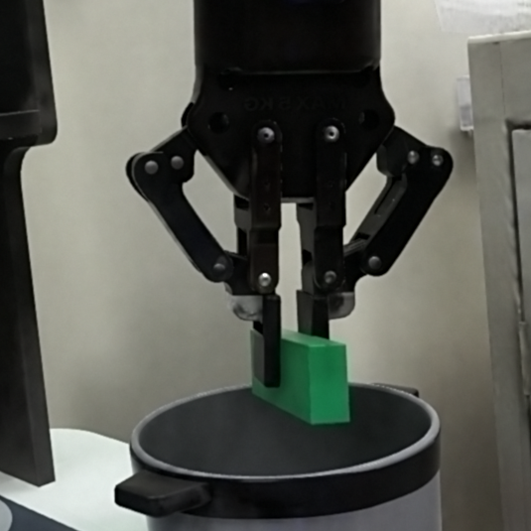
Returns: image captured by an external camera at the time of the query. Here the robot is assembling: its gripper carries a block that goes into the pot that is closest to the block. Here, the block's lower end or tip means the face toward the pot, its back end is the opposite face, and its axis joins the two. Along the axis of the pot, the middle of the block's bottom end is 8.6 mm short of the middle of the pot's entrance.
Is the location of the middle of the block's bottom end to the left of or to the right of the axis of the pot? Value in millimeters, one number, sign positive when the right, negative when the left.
6.9

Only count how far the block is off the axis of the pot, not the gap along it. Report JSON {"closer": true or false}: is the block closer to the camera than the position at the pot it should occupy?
{"closer": true}

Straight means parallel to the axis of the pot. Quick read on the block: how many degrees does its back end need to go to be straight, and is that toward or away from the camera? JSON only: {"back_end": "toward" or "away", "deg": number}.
{"back_end": "toward", "deg": 9.2}

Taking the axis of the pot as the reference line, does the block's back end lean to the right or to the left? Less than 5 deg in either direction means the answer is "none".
none

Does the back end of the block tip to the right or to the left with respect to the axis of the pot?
right

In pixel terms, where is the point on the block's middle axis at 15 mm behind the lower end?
(294,369)

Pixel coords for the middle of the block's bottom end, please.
(296,406)

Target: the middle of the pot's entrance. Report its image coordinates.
(280,422)

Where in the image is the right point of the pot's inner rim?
(430,412)

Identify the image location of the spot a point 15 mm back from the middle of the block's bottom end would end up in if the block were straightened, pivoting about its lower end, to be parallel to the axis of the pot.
(292,370)

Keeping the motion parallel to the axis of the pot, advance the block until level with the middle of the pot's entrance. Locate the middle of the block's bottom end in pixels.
(298,427)

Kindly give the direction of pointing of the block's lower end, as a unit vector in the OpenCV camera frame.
[0.04, 1.00, -0.08]
